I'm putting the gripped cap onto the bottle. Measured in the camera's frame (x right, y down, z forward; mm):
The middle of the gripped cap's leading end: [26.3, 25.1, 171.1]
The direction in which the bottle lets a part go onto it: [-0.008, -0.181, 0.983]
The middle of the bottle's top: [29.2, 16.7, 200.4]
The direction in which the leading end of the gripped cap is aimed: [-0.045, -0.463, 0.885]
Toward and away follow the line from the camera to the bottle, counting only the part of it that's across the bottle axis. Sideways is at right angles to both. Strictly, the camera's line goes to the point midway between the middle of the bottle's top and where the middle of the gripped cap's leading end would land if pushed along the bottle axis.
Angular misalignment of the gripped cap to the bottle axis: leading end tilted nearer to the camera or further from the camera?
Nearer
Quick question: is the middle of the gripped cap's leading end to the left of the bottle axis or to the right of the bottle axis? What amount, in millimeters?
4.2 mm left
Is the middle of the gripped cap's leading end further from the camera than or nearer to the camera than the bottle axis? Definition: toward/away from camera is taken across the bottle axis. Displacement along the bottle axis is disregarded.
Further
